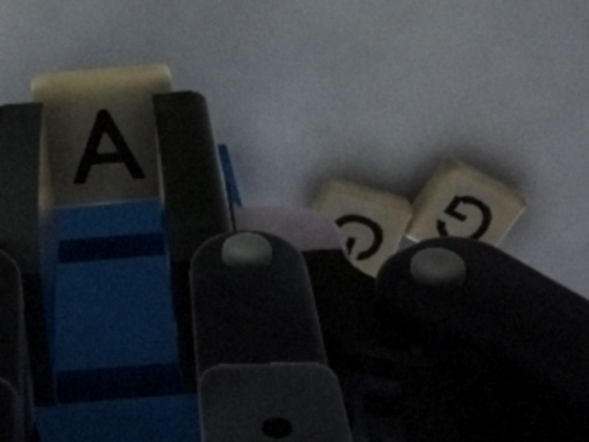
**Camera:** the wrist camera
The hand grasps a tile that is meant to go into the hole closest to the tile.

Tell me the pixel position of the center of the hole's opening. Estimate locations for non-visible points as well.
(127, 382)
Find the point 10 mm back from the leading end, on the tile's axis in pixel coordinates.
(105, 134)
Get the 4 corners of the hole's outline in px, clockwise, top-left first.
(54, 371), (198, 360), (203, 392), (54, 404)
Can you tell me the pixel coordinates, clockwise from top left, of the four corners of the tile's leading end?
(43, 196), (177, 184), (180, 201), (43, 213)
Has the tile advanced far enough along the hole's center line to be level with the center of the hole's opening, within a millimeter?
No
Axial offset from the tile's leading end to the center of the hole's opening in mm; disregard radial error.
33.6 mm
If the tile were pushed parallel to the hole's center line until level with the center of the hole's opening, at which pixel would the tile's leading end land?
(130, 398)
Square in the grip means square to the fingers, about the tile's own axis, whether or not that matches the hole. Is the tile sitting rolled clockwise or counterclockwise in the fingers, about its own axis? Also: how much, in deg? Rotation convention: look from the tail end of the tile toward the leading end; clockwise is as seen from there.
1.9° counterclockwise
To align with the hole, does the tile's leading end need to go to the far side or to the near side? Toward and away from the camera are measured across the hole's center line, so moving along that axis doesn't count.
Far side
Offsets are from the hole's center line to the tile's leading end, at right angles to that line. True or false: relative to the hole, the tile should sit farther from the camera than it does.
True
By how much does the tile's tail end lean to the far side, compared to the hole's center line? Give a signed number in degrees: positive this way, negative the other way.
-0.3
